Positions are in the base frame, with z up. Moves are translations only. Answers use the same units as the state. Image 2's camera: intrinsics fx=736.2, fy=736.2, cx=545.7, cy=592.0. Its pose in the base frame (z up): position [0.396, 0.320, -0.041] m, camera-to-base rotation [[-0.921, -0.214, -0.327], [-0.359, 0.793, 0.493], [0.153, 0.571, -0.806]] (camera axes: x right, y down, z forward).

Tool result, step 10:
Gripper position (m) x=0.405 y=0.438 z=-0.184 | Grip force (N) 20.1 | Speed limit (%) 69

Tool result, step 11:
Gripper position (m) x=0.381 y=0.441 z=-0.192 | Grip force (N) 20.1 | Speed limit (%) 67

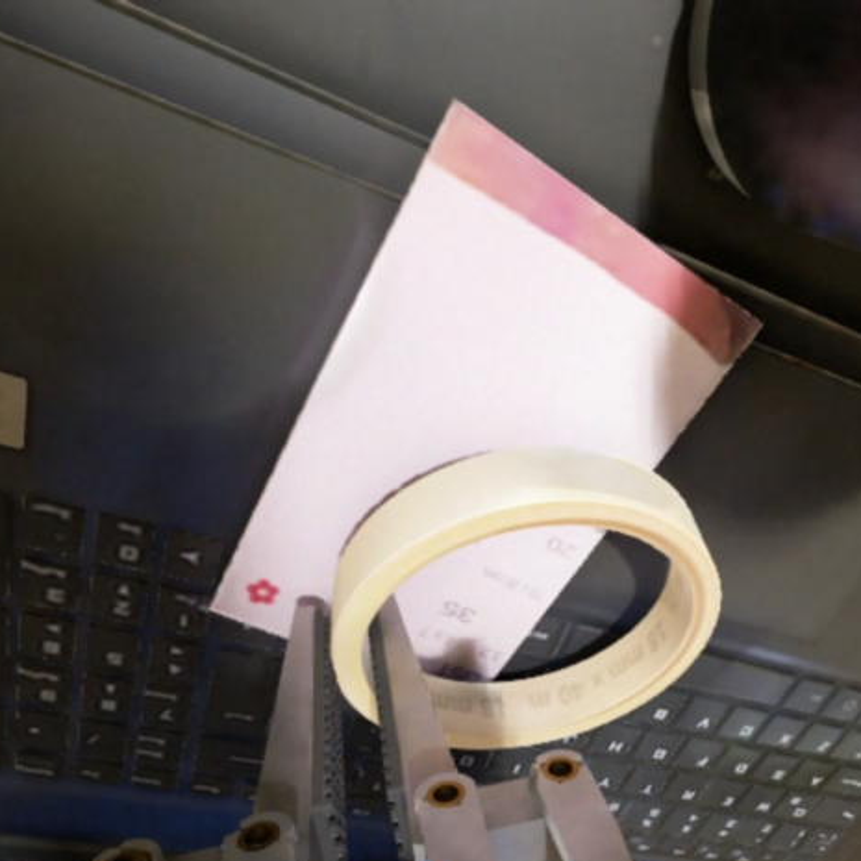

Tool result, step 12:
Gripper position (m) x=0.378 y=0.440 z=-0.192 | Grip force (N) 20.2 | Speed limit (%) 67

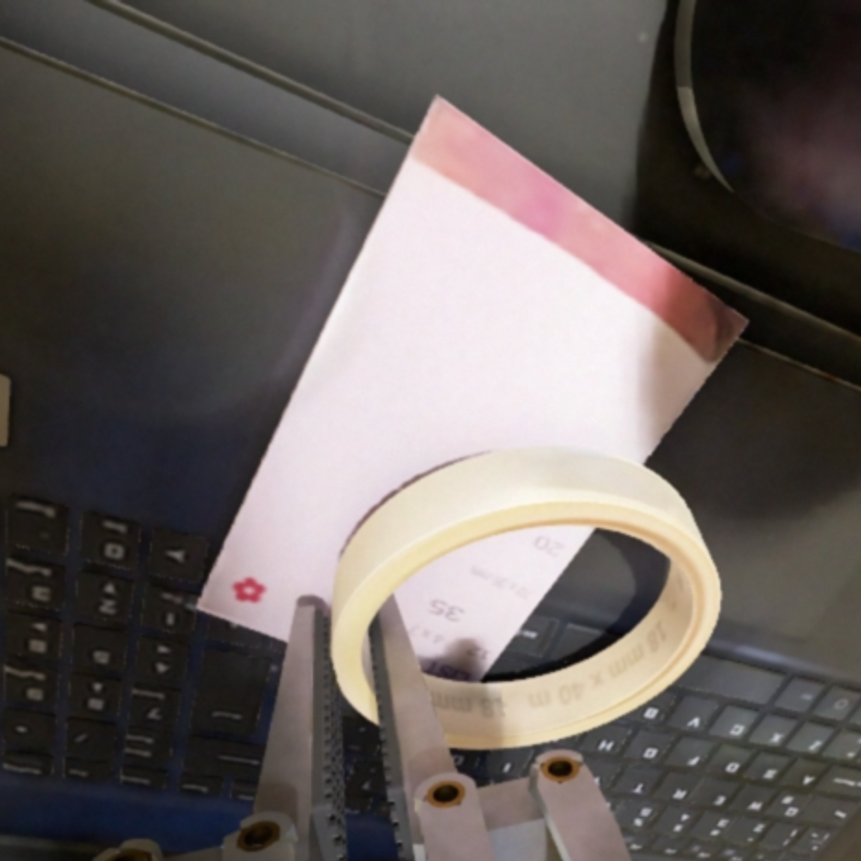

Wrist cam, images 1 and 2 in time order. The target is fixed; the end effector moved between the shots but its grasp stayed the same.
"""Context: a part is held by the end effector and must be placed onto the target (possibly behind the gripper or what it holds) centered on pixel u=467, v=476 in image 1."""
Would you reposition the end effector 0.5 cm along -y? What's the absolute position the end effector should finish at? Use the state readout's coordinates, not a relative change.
x=0.378 y=0.435 z=-0.192
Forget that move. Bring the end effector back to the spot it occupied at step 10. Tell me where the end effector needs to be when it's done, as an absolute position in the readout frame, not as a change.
x=0.405 y=0.438 z=-0.184
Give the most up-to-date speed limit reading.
67%
